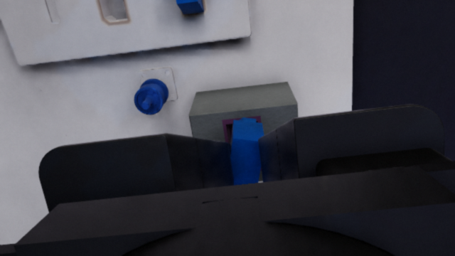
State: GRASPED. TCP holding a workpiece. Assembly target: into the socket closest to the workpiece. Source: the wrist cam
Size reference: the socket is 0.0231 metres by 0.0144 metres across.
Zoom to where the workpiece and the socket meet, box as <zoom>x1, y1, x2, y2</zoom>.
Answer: <zoom>160, 80, 300, 220</zoom>
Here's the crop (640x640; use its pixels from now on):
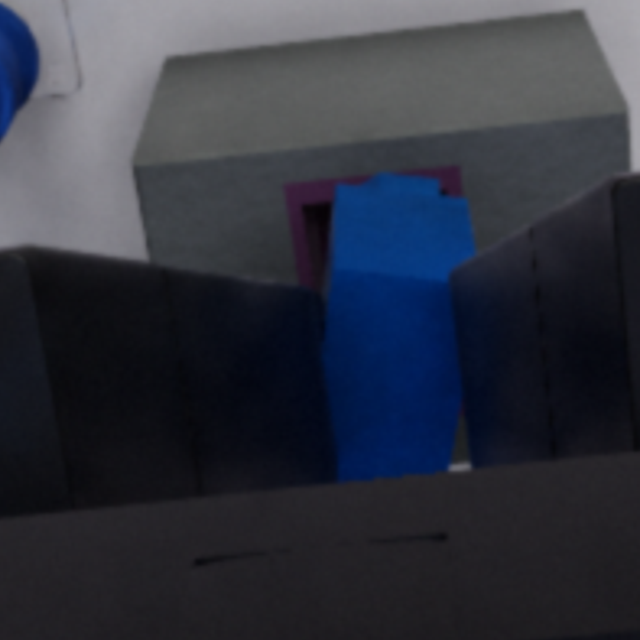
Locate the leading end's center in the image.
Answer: [386, 252]
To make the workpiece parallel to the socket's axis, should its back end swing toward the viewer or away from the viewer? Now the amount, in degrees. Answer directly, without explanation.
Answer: toward, 1°
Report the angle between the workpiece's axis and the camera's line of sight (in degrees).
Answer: 26°
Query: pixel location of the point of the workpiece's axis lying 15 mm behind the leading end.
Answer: [388, 325]
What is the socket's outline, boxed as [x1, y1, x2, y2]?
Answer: [302, 189, 468, 408]
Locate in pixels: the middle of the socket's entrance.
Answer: [387, 302]
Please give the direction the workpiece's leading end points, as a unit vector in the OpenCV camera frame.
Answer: [0.03, -0.41, 0.91]
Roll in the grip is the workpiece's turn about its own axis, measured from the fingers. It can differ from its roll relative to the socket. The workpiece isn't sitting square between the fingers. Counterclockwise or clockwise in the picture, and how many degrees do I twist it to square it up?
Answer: Counterclockwise, 15°
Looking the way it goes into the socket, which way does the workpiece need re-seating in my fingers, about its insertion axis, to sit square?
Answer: Counterclockwise
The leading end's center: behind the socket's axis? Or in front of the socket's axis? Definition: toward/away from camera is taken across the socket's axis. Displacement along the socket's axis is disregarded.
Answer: in front
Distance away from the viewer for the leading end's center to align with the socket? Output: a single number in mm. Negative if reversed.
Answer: 7
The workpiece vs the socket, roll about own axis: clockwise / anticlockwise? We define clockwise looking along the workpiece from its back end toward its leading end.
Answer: clockwise
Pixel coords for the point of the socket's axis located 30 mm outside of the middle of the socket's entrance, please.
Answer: [395, 462]
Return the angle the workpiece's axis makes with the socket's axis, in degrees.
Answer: 1°
